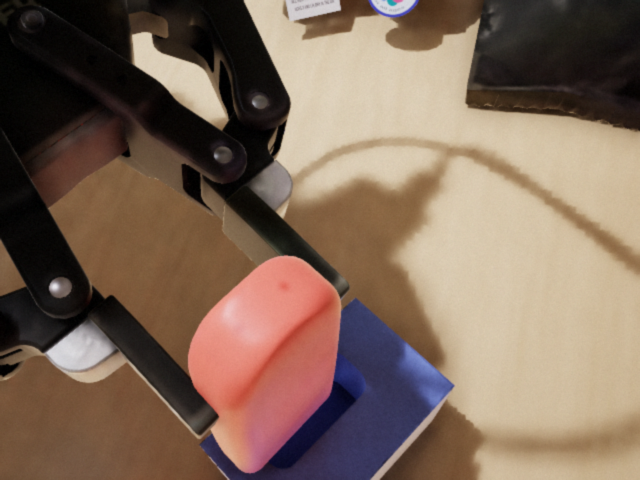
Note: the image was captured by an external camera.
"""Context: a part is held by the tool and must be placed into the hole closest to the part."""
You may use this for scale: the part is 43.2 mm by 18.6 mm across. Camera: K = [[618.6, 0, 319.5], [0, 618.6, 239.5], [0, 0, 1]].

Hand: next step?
Tilt the part's tail end 2° left and 4° up in the image, pivoting on its bottom. Shift the part 11.1 mm right and 3.0 mm up in the image. Then push it straight in.

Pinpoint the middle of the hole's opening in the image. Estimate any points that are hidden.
(308, 407)

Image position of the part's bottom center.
(276, 413)

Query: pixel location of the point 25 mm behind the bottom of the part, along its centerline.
(275, 398)

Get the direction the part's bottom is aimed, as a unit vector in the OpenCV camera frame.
[-0.04, 0.44, 0.90]

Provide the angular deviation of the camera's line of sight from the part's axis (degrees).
10

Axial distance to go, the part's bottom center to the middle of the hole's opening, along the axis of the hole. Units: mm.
Can't tell exactly when looking along the axis: probably 0 to 19 mm. A side view would settle it.

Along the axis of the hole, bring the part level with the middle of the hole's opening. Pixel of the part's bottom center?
(277, 416)

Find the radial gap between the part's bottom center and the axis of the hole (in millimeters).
11.5
